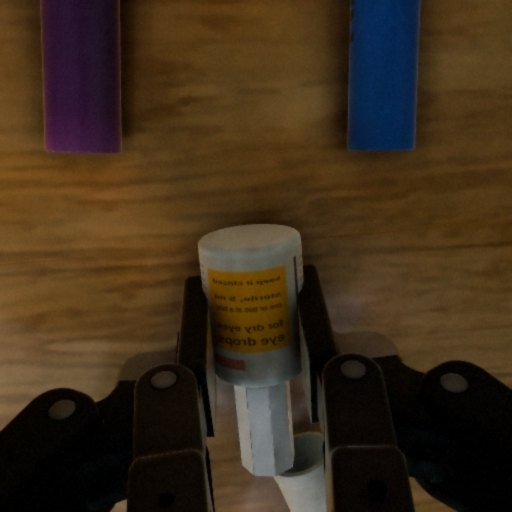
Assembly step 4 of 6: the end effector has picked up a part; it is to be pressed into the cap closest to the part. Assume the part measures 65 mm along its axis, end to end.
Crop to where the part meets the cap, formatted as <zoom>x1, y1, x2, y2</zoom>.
<zoom>130, 252, 390, 512</zoom>
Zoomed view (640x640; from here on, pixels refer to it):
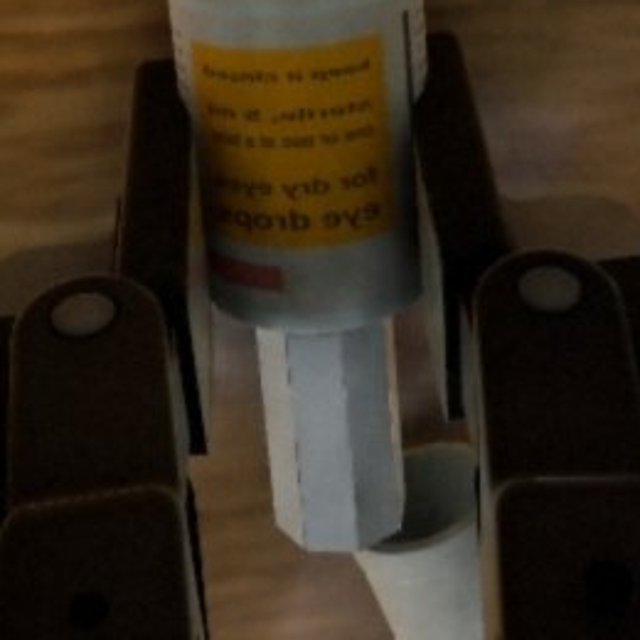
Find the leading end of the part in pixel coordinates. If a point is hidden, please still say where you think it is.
(341, 511)
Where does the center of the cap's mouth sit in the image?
(418, 494)
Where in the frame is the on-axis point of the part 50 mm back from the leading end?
(305, 97)
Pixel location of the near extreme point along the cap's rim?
(436, 534)
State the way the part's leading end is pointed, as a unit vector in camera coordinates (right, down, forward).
[0.08, 0.95, 0.29]
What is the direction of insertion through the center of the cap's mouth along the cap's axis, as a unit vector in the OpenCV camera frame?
[0.34, 0.90, 0.27]
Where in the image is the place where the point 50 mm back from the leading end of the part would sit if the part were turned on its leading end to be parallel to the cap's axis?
(180, 121)
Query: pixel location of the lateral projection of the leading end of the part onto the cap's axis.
(406, 463)
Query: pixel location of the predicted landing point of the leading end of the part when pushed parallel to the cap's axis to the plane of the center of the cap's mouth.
(354, 542)
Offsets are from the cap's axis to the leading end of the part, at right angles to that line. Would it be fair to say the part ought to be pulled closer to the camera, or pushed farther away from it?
pushed
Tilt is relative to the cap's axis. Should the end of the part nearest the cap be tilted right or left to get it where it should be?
right
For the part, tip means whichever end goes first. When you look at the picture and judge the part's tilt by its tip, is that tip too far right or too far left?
The tip is too far left.
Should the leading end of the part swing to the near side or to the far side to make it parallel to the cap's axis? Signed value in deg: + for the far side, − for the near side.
-3
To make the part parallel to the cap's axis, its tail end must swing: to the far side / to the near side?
far side
